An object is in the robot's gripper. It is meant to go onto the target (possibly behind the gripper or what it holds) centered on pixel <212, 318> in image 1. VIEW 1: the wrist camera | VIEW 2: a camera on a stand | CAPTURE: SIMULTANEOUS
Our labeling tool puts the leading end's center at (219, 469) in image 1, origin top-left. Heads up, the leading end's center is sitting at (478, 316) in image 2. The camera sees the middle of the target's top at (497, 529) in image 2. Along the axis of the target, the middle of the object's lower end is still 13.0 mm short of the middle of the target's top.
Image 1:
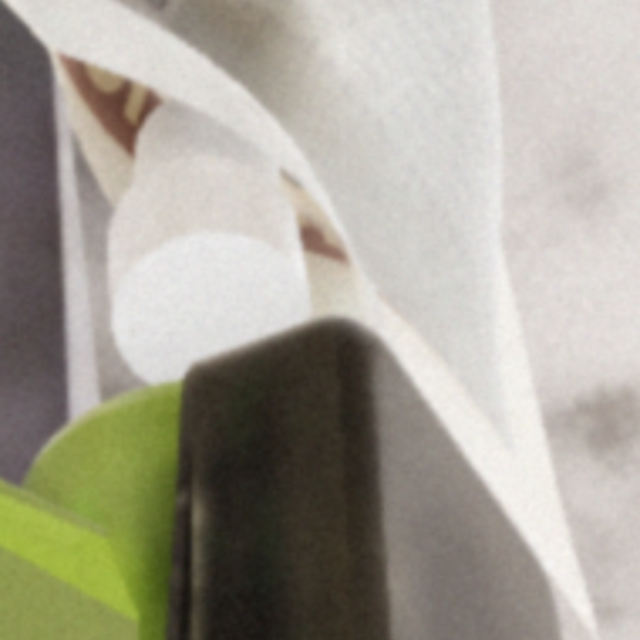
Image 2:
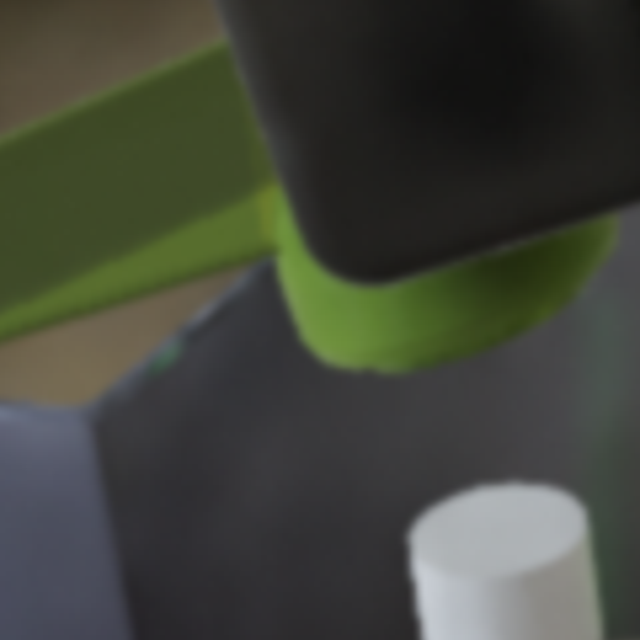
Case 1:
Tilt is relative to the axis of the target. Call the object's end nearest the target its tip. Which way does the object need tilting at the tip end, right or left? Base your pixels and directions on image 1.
Left
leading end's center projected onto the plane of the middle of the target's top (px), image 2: (507, 527)
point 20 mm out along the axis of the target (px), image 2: (451, 201)
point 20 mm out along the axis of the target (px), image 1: (236, 575)
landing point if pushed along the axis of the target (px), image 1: (205, 310)

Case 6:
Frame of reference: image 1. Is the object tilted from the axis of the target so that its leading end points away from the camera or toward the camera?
toward

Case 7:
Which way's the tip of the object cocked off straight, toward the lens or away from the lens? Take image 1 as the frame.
Toward
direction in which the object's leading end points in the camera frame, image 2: [0.35, 0.91, 0.24]
